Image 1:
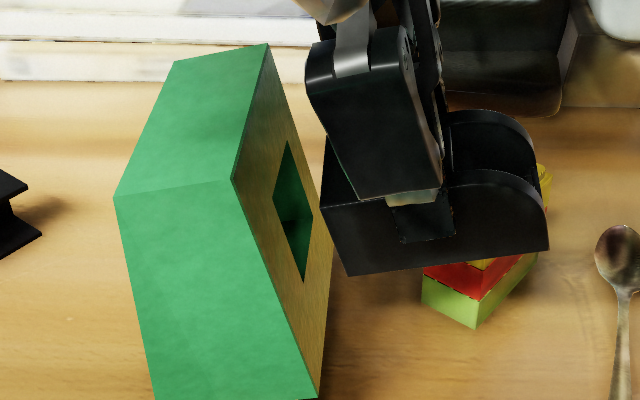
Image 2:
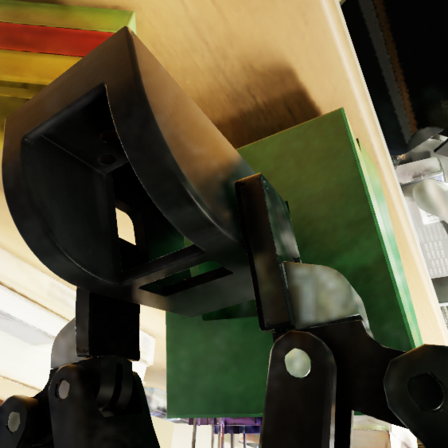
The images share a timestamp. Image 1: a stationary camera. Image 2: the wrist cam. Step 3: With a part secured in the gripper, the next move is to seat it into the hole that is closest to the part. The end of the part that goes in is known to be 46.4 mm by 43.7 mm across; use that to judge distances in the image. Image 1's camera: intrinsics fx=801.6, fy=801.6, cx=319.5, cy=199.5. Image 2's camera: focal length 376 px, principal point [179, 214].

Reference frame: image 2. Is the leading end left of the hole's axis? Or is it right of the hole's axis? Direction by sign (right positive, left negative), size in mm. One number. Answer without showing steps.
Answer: 1
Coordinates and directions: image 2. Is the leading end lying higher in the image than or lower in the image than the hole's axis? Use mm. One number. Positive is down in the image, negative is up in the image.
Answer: 0
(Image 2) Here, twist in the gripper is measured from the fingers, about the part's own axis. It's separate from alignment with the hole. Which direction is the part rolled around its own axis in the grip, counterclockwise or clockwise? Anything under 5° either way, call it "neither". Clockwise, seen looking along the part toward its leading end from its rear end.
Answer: Counterclockwise
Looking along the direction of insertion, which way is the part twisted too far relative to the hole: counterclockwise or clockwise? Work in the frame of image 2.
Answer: counterclockwise
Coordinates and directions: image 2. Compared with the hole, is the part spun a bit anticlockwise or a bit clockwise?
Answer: anticlockwise
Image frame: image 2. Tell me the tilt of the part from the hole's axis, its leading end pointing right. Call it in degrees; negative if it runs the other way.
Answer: -1
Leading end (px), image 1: [335, 204]
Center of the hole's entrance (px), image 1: [294, 208]
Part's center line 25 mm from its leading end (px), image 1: [395, 196]
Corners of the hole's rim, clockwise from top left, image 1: [285, 133], [313, 217], [304, 285], [272, 199]
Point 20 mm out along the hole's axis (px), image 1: [340, 201]
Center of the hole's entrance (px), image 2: [244, 263]
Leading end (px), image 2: [226, 250]
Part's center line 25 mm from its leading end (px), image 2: [193, 227]
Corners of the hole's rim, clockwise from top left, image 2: [196, 226], [287, 199], [308, 311], [202, 327]
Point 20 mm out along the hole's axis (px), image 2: [222, 249]
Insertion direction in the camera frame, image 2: [0.55, 0.37, 0.75]
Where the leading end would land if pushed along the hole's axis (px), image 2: [246, 262]
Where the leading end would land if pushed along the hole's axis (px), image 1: [294, 210]
